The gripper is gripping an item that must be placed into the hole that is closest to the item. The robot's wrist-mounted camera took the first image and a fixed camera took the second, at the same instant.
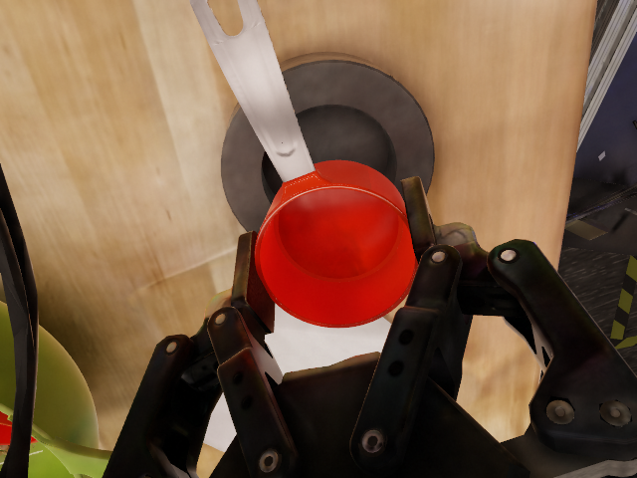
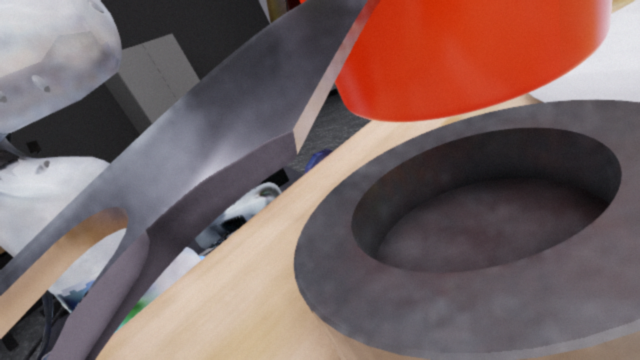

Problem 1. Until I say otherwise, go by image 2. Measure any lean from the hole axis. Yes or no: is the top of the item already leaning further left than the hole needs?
no

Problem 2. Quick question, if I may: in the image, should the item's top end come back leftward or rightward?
It should come back 5° leftward.

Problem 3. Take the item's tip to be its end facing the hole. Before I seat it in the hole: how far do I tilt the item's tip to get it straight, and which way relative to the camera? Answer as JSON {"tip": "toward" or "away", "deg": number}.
{"tip": "toward", "deg": 8}

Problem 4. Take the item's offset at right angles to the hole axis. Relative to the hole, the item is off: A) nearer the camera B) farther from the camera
B

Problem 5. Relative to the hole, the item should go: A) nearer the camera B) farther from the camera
A

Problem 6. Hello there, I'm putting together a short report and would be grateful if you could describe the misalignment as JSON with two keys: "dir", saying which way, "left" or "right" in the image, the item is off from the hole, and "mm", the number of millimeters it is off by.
{"dir": "right", "mm": 7.7}

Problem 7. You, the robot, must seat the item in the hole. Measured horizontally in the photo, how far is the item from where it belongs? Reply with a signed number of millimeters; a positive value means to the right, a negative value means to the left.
+7.7 mm
